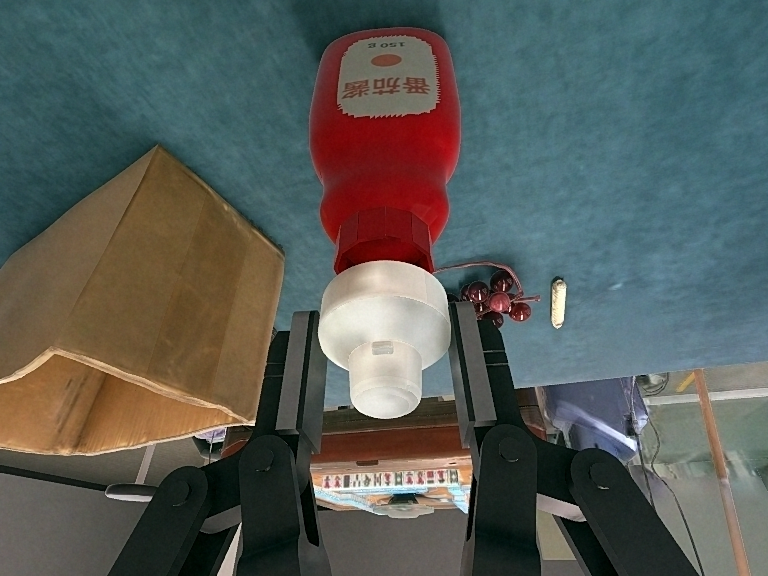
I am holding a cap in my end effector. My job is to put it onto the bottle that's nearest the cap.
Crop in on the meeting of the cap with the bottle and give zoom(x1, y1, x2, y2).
zoom(210, 140, 520, 450)
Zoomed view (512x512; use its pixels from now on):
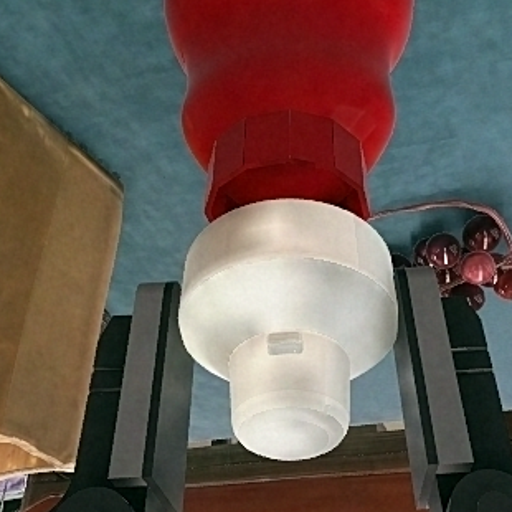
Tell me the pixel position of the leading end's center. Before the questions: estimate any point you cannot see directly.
(288, 274)
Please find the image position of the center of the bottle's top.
(286, 213)
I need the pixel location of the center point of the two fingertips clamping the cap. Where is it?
(288, 323)
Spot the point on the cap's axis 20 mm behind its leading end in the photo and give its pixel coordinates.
(289, 356)
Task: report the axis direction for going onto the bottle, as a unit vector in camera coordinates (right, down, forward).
[0.01, -0.82, 0.57]
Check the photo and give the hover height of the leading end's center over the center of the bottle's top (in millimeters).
15
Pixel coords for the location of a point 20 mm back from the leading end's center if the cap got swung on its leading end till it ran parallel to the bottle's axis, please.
(287, 365)
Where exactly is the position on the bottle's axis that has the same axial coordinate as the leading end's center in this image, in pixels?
(286, 273)
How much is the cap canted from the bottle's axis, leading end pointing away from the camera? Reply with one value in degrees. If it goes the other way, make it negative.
9
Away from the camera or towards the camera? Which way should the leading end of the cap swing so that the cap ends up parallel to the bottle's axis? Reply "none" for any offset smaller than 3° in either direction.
Towards
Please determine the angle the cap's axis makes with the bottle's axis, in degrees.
9
